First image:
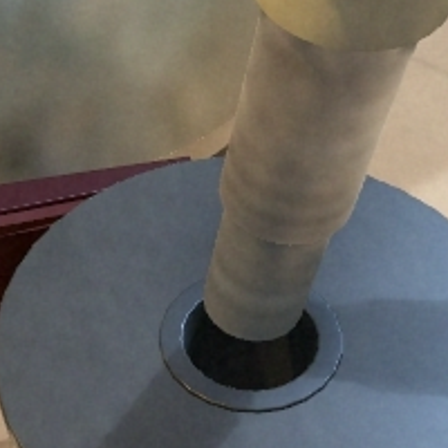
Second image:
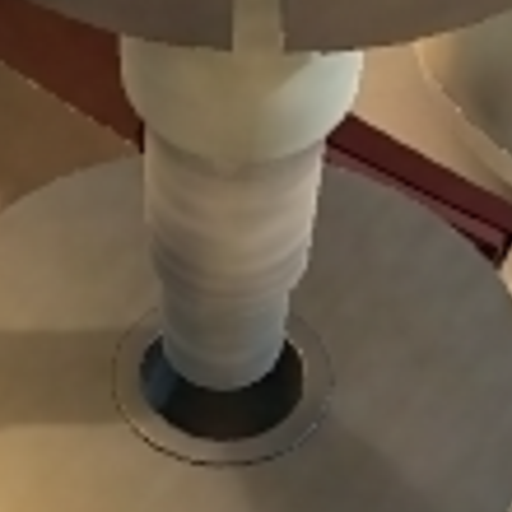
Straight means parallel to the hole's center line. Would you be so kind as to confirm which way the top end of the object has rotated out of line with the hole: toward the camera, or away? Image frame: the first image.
Toward

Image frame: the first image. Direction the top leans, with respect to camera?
Toward the camera.

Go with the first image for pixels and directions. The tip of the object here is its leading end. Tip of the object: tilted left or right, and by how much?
Left by 7°

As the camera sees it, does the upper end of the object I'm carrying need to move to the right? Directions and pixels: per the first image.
No
